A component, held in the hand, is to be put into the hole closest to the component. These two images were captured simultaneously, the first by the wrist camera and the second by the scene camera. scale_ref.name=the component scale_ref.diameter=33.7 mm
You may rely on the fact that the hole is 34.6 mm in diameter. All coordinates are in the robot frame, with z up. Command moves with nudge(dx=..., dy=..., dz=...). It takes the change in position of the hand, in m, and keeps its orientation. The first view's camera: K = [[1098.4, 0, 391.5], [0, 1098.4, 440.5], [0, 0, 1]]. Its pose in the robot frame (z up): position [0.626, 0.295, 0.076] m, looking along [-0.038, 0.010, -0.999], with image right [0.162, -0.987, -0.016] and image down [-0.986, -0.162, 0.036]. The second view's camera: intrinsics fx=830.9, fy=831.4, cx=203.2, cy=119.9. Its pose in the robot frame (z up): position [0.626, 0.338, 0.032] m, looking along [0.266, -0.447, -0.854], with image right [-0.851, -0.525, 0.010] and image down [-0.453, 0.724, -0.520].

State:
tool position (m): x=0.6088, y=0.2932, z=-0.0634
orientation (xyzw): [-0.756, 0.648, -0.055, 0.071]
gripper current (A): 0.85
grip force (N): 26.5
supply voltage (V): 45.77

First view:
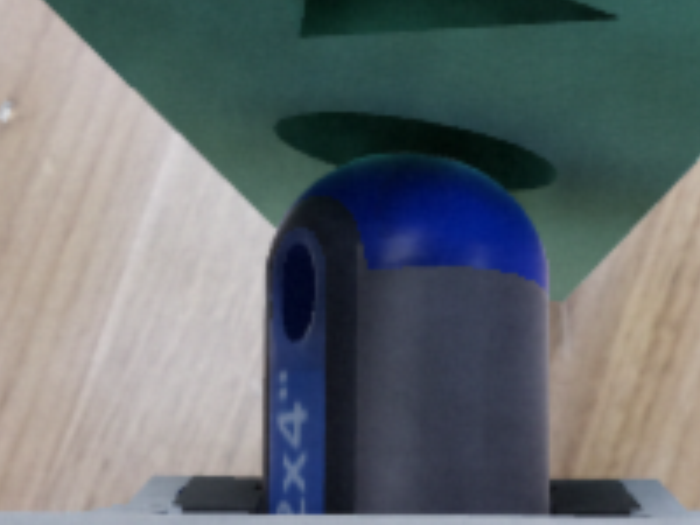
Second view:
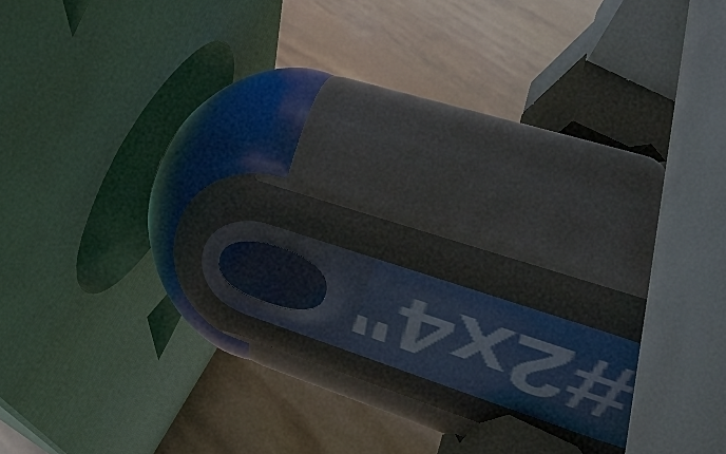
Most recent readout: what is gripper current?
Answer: 0.85 A
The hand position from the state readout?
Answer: x=0.6088, y=0.2932, z=-0.0634
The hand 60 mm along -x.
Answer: nudge(dx=-0.0600, dy=0.0000, dz=0.0000)
